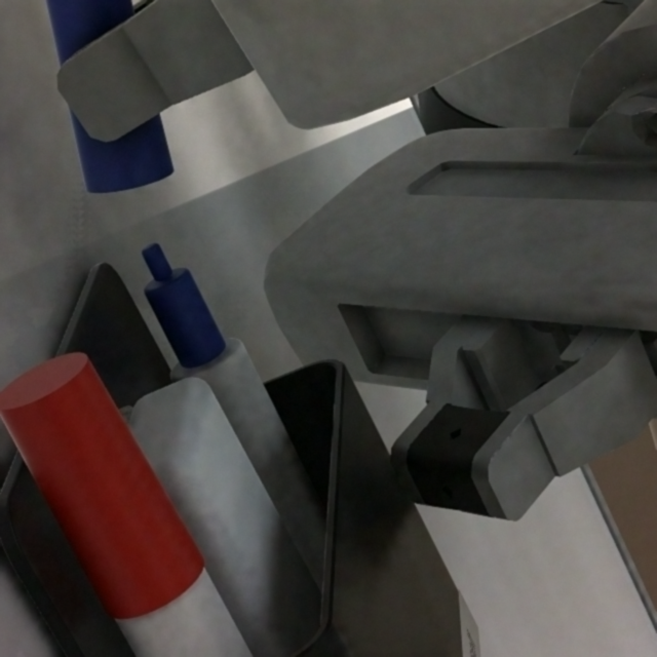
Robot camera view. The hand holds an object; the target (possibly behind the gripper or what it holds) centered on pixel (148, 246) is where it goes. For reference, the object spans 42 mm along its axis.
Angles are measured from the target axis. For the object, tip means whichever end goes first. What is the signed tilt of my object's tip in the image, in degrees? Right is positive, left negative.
-14°
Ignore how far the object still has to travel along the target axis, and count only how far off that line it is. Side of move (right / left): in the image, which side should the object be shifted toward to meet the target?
Left
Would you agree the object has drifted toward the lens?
Yes
